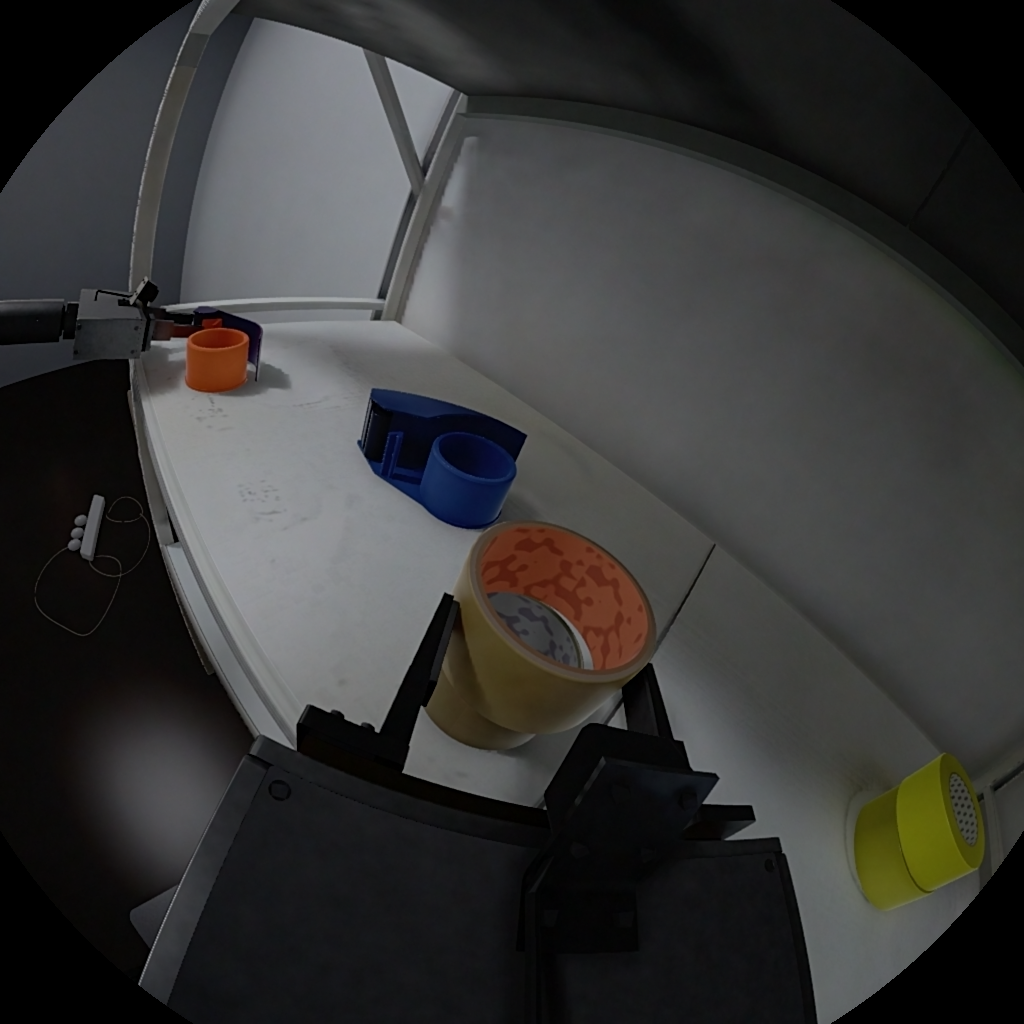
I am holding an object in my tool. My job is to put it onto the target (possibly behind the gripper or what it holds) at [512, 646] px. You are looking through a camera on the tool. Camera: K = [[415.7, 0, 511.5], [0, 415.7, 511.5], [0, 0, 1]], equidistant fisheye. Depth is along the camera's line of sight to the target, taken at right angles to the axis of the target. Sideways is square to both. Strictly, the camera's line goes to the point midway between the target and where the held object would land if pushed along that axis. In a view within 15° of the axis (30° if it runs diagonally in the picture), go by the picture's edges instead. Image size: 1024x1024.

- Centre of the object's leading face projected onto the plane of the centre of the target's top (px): (513, 666)
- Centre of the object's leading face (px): (524, 652)
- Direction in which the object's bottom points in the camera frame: [-0.37, 0.75, 0.54]
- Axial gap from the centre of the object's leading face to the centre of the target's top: 14.5 mm
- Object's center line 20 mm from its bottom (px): (542, 628)
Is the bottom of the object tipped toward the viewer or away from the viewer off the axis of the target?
Toward
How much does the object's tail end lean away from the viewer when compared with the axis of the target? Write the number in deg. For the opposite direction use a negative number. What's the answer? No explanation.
1.6
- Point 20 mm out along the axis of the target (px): (527, 624)
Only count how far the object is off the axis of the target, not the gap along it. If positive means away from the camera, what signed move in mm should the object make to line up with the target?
+10.8 mm
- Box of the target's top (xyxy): [433, 584, 585, 720]
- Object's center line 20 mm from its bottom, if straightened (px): (541, 628)
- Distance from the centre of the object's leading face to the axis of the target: 12.6 mm
